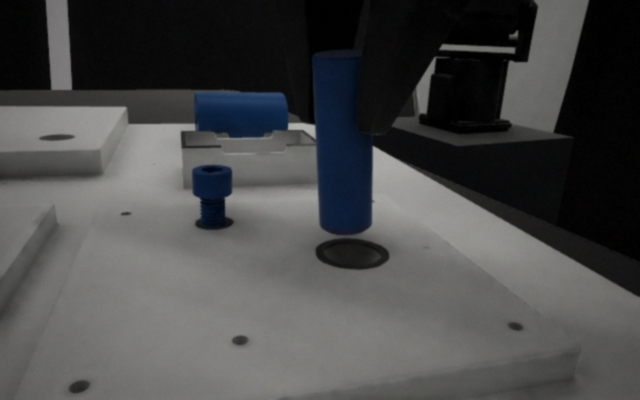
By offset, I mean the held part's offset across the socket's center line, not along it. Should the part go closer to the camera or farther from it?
Closer

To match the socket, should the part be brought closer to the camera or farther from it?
Closer

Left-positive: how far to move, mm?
-3 mm

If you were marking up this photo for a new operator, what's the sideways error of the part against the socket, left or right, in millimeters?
Left, 3 mm

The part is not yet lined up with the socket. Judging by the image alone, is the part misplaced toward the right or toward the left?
Toward the left

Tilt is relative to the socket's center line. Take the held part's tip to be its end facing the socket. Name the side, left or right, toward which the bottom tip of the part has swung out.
right

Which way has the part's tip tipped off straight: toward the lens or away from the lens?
Away from the lens, by 6.3°.

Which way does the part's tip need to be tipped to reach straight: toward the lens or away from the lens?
Toward the lens, by 6.3°.

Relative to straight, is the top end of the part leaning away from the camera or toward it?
It leans 6.3 degrees toward the camera.
